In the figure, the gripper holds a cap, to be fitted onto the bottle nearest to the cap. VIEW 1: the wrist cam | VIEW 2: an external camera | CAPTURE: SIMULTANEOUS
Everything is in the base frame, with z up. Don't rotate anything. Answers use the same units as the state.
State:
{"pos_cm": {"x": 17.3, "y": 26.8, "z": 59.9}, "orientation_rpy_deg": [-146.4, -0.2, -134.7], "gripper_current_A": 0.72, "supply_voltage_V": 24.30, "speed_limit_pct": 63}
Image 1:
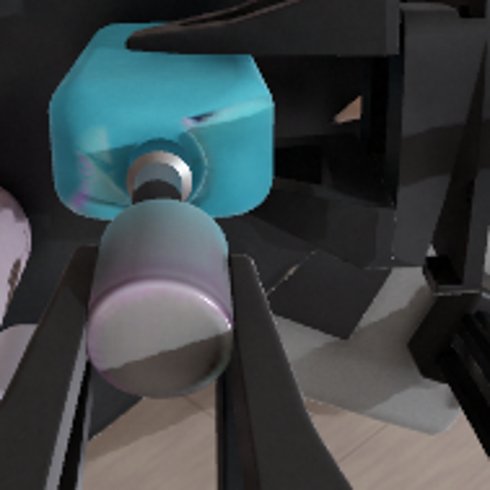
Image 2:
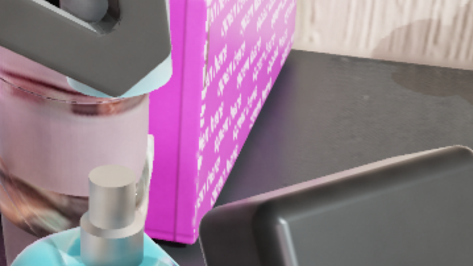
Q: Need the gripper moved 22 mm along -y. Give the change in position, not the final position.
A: {"x": 0.0, "y": -2.2, "z": 0.0}
